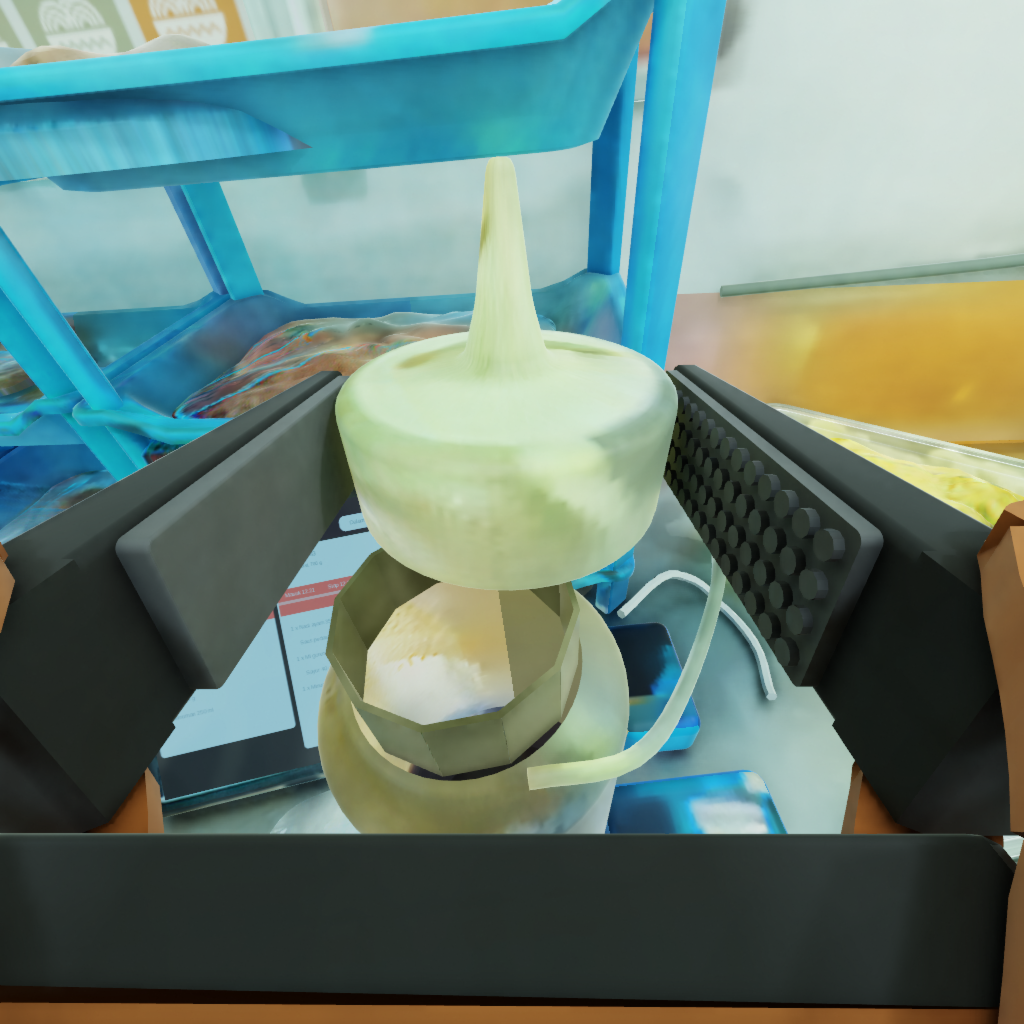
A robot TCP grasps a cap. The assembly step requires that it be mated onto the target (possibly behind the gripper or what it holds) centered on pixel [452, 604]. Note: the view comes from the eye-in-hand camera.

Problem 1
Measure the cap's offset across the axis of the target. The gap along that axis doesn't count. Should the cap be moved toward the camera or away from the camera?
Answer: toward the camera
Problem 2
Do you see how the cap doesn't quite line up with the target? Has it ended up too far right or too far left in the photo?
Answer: It's ended up too far right.
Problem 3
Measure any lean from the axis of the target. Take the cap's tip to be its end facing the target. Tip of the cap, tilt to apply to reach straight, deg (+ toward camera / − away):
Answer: -4°
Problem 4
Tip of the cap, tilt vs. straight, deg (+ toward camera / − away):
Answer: 4°
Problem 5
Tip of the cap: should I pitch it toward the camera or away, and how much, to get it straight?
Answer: Away, 4°
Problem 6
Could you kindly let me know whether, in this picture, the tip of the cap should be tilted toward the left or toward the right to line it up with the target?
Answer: The tip should be tilted toward the right.
